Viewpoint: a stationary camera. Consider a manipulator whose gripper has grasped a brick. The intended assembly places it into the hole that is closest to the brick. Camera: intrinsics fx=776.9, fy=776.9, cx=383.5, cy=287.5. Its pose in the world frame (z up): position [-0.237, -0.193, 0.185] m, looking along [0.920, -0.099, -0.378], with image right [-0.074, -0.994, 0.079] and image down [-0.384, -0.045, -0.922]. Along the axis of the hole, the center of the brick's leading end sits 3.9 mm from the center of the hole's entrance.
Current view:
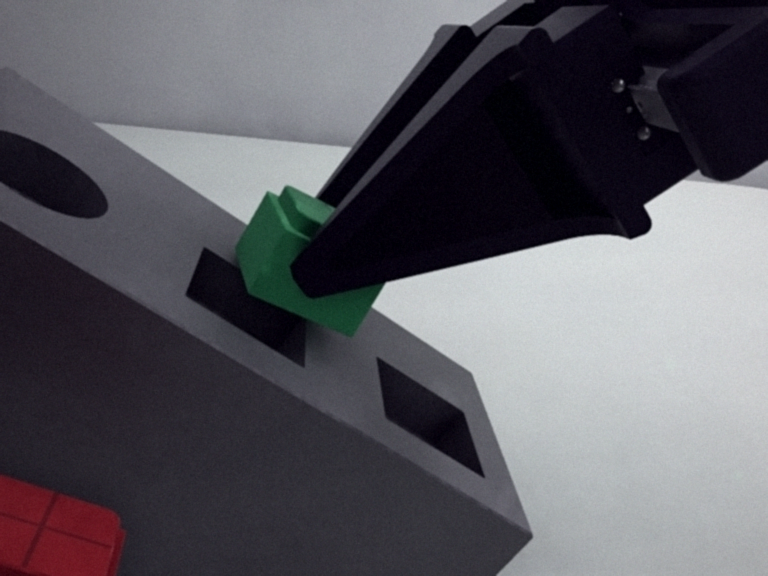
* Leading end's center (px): (291, 291)
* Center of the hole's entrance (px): (251, 304)
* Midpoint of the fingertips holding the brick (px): (297, 264)
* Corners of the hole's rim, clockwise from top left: (203, 246), (306, 311), (304, 368), (184, 295)
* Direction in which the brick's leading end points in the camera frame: [-0.52, 0.83, 0.23]
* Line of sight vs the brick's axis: 73 deg
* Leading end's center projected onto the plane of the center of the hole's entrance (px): (283, 302)
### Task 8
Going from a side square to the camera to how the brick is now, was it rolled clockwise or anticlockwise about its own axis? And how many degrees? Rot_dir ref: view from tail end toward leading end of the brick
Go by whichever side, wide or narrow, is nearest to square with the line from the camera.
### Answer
Anticlockwise, 21 deg
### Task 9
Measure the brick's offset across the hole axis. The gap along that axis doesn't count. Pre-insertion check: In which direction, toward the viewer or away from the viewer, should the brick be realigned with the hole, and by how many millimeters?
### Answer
Toward the viewer, 15.2 mm
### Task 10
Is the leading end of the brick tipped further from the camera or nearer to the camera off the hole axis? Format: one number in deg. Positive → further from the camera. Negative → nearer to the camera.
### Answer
-3
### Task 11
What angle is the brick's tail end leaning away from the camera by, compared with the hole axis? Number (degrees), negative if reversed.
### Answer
3
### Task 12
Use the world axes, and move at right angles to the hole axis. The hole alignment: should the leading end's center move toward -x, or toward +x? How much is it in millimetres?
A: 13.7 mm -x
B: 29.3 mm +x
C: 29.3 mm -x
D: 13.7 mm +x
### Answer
A
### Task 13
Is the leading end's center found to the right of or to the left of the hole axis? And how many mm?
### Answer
Right, 6.4 mm
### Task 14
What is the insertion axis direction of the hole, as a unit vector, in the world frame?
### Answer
[0.00, 0.54, -0.84]
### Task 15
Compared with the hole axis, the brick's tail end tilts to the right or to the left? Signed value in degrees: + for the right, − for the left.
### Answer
-6
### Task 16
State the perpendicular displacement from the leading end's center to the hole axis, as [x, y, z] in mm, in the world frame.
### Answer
[-13.7, 7.8, 5.0]
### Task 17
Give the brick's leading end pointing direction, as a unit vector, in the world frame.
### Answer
[-0.07, 0.45, -0.89]
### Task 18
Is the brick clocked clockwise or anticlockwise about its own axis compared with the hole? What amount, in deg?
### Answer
Anticlockwise, 11 deg
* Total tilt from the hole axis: 7 deg
